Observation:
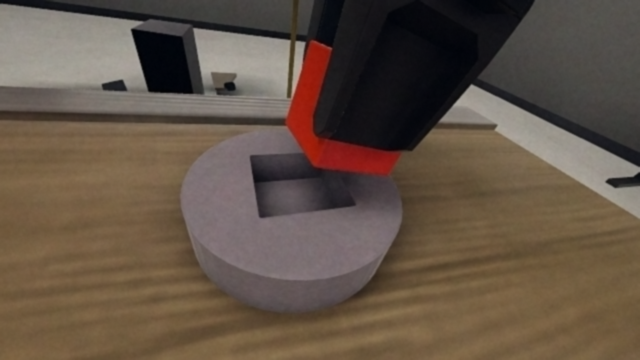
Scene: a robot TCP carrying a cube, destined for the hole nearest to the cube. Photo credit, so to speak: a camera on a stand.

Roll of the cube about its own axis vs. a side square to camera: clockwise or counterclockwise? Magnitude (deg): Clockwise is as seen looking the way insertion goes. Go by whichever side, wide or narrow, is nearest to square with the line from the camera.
36° counterclockwise

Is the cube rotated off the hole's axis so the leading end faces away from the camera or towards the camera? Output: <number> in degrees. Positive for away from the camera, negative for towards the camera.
-10

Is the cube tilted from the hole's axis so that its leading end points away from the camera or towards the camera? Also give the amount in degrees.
10° towards

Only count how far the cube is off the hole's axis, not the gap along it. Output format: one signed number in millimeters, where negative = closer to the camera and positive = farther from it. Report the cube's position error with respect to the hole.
7.1

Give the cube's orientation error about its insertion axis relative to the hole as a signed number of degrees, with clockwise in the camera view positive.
-4°

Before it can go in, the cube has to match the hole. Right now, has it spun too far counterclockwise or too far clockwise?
counterclockwise

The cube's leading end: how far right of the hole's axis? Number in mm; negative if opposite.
10.2

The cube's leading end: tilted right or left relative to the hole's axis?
Left

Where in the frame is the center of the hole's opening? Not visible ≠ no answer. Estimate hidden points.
[299, 178]

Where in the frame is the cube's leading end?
[334, 149]

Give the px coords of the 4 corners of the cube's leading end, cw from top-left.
[284, 123], [347, 137], [388, 176], [313, 168]

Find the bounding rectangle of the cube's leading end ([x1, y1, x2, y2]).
[284, 123, 388, 176]

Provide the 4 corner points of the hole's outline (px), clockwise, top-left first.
[249, 155], [326, 151], [357, 205], [259, 218]

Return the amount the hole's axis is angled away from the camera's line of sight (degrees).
51

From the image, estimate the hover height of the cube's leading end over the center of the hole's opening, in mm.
9.9

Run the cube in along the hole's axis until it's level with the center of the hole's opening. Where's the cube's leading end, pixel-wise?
[329, 171]
